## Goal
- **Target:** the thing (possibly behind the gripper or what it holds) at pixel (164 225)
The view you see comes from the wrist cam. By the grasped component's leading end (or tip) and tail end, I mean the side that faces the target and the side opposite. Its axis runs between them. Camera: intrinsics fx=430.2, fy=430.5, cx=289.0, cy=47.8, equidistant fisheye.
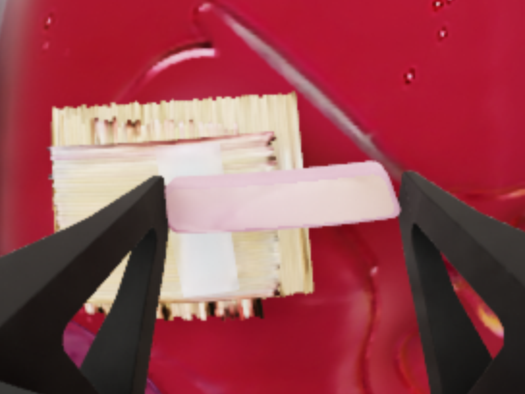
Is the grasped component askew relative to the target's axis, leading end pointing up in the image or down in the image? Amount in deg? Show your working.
Leading end at [281, 194]
10 mm back along its center line: [280, 206]
If it were straight, that would be at [286, 200]
The difference has a component of 6.3 px down in the image
At about 3.71 px/mm, that's 6.3 / 3.71 = 1.7 mm
Its tail end leans asin(1.7 / 10) = 10° that way, so its leading end points up in the image
Final answer: Up, 10°
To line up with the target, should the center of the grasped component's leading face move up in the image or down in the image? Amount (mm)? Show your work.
Leading end at [281, 194], target at [164, 225]
Gap along the axis ≈ 7.9 mm
Pushed straight on, it lands at [278, 190]
Its miss has a component of 36.0 px up in the image
Scale that way ≈ 3.23 px/mm
Offset = 36.0 / 3.23 = 11.1 mm
Final answer: Down, 11.1 mm
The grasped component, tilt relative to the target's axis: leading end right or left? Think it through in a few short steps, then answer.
Leading end at [281, 194]
10 mm back along its center line: [280, 206]
If it were straight, that would be at [286, 200]
The difference has a component of 5.9 px left
At about 3.82 px/mm, that's 5.9 / 3.82 = 1.5 mm
Its tail end leans asin(1.5 / 10) = 9° that way, so its leading end points right
Final answer: Right
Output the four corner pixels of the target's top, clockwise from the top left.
[45, 140], [275, 129], [290, 296], [66, 303]
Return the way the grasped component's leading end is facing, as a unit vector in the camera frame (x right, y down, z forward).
[0.01, 0.01, 1.00]
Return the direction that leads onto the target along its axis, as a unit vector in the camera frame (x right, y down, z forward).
[-0.15, 0.18, 0.97]
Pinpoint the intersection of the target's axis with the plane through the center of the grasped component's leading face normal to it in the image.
[160, 231]
